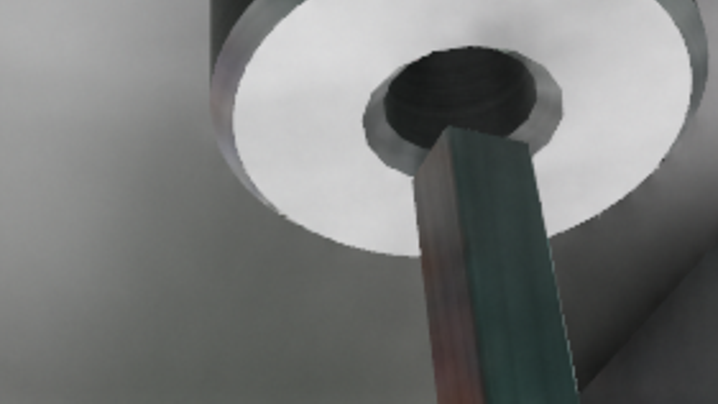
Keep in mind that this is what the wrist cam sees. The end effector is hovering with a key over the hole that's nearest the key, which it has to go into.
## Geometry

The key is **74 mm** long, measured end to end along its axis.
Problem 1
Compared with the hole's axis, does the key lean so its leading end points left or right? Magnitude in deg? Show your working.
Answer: Leading end at (469, 159)
20 mm back along its center line: (501, 364)
If it were straight, that would be at (503, 362)
The difference has a component of 2.0 px left
At about 13.36 px/mm, that's 2.0 / 13.36 = 0.1 mm
Its back end leans asin(0.1 / 20) = 0° that way
Answer: 0°
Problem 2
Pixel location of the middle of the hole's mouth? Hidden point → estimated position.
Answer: (463, 117)
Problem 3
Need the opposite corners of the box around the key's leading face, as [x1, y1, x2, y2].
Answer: [408, 119, 532, 195]
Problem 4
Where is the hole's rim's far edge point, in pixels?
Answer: (472, 177)
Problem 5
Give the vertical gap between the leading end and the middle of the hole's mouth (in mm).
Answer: 5.0 mm
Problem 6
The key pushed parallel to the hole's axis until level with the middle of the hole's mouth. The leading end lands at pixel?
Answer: (462, 115)
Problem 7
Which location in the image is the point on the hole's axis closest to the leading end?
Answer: (470, 160)
